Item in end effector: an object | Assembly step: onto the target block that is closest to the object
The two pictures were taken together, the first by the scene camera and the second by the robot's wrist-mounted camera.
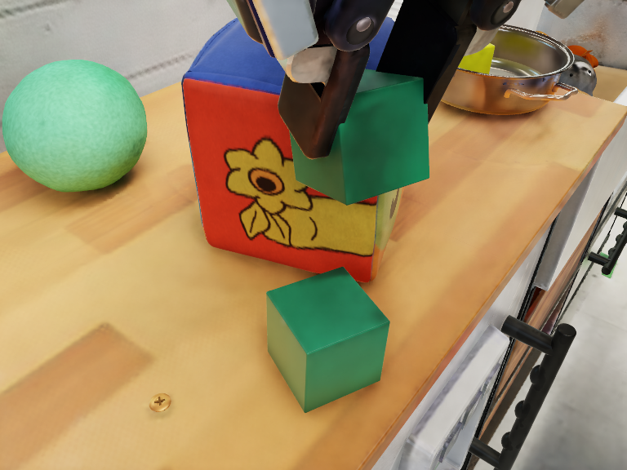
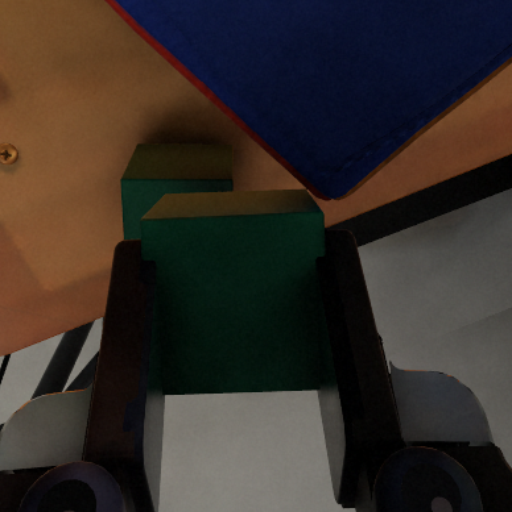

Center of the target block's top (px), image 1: (326,305)
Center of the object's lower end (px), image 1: (360,179)
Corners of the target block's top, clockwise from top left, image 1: (264,290), (343,264), (391,321), (307,354)
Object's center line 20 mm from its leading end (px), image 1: (355,114)
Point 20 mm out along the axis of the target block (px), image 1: (330,257)
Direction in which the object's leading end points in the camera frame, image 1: [0.11, 0.90, 0.42]
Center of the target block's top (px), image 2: (177,230)
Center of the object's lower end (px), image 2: (238,261)
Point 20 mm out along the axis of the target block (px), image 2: (170,268)
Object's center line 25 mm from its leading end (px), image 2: (236,297)
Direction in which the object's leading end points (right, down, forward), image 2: [0.00, -0.07, 1.00]
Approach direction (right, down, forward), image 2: [-0.01, -0.33, 0.94]
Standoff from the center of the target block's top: 36 mm
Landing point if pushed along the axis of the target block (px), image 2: (237,192)
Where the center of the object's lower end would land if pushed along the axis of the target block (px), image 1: (351,270)
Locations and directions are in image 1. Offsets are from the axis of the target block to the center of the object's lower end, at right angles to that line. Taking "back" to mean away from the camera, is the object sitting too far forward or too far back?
too far back
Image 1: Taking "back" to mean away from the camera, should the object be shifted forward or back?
forward
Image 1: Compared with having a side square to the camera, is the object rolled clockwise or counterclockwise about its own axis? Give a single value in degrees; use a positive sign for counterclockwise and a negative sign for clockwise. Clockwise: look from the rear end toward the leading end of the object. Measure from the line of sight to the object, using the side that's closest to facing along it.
+33
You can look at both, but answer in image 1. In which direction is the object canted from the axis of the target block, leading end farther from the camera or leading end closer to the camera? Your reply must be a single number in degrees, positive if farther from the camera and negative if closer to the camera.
-13
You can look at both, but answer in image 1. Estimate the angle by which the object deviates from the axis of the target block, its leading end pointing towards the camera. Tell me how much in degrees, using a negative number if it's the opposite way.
+13
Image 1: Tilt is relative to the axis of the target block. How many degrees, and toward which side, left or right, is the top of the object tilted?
9 degrees, left
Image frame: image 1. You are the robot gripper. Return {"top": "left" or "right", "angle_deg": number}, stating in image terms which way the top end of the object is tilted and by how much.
{"top": "left", "angle_deg": 9}
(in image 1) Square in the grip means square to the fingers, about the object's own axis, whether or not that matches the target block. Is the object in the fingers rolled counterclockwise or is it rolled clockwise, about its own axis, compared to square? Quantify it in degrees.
0°
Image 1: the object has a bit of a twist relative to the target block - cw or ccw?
ccw
